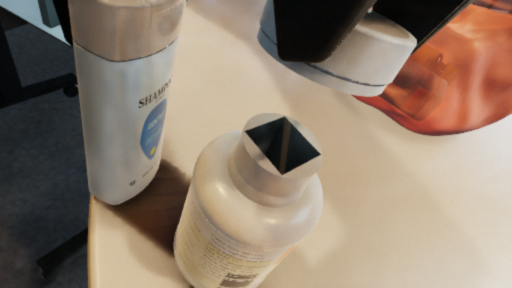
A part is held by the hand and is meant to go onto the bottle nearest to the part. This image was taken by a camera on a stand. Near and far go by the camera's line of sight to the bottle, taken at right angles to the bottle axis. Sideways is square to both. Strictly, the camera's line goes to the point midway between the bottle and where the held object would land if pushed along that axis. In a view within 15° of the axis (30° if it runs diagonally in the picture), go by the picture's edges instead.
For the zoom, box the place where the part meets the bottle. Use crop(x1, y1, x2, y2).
crop(120, 0, 380, 260)
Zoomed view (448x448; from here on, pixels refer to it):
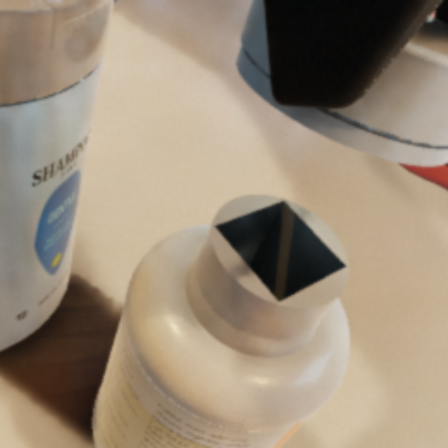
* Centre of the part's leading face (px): (346, 101)
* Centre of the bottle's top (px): (281, 246)
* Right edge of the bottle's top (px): (347, 283)
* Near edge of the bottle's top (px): (255, 295)
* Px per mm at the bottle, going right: 4.8
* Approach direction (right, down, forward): [-0.31, 0.64, 0.70]
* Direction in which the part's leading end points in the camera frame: [-0.33, 0.76, 0.57]
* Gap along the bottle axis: 35 mm
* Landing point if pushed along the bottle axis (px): (269, 240)
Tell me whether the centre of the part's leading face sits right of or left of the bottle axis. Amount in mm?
3 mm left
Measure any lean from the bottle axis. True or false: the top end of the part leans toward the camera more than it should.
False
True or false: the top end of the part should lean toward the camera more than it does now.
True
